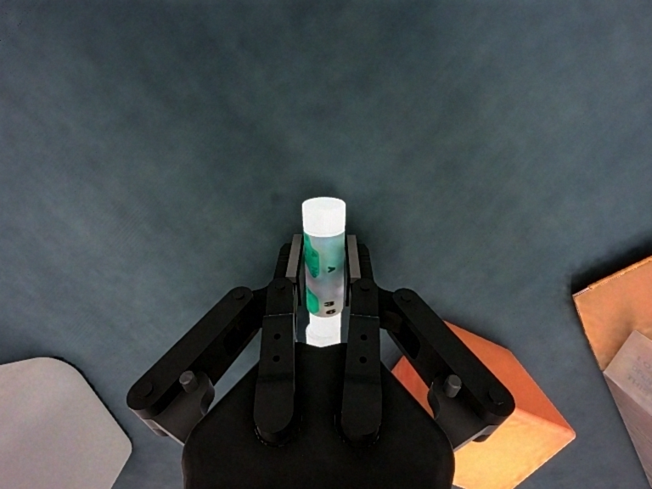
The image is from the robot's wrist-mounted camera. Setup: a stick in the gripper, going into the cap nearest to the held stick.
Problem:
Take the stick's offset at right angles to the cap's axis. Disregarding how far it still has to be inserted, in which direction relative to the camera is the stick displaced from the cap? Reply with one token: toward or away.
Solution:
toward
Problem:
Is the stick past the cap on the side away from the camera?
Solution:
No
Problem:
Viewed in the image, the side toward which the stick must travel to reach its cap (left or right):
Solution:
Left
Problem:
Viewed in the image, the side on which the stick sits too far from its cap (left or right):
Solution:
Right
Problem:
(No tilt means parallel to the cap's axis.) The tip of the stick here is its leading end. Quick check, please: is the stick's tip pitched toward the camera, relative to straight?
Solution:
No
